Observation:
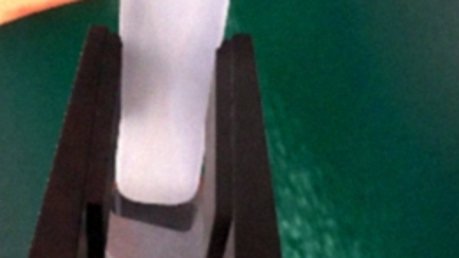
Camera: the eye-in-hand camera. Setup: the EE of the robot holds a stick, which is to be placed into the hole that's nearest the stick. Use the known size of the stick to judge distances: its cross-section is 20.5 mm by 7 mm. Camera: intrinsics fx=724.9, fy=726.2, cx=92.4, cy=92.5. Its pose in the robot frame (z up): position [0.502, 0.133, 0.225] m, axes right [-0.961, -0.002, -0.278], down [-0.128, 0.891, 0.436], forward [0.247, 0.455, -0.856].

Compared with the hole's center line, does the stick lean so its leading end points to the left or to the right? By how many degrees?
1° left
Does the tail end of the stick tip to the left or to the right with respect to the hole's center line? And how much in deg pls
1° right
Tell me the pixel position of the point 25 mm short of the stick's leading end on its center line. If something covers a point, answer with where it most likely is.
(161,132)
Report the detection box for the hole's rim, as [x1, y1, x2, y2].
[110, 187, 196, 231]
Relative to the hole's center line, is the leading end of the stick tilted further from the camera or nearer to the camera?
Nearer
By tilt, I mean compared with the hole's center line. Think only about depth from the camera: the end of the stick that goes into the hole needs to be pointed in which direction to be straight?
Away from the camera
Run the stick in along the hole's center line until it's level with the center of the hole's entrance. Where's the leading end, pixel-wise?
(155,200)
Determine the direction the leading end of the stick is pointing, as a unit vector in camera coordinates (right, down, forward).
[0.01, 0.69, 0.73]
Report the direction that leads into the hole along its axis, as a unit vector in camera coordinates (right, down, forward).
[0.04, 0.59, 0.81]
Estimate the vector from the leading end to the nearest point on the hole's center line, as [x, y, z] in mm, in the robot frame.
[0.1, 1.2, 2.4]
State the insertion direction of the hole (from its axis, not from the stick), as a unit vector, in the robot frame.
[0.08, 0.89, -0.45]
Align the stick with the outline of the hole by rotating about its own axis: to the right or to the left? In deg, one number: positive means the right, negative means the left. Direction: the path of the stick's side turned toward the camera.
-11
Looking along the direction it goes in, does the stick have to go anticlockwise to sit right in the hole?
No
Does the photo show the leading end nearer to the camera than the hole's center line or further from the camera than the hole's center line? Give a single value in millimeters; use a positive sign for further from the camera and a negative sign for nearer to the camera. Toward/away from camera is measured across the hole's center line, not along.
2.6
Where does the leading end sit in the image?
(155,196)
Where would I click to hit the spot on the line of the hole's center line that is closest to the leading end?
(153,205)
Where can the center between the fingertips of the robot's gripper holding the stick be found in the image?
(166,70)
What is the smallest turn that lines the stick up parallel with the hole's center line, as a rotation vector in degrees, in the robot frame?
[-7, 1, 0]
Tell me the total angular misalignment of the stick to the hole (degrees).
7
